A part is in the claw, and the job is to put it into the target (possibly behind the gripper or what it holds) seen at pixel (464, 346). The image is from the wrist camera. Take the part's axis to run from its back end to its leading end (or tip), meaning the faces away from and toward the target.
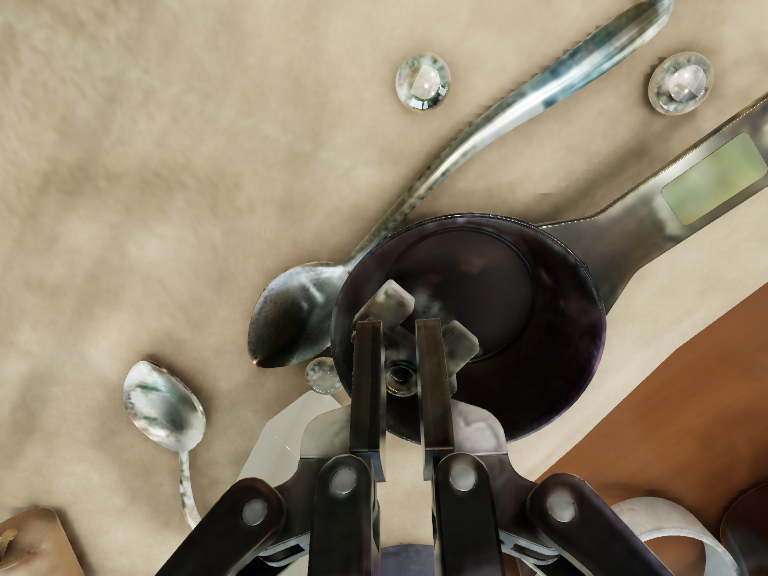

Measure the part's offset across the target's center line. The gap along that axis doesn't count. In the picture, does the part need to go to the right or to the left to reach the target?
It needs to go to the right.

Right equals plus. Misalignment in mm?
-15.0 mm

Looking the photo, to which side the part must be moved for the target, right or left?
Right

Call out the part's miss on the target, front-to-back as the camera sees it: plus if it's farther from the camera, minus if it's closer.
-6.3 mm
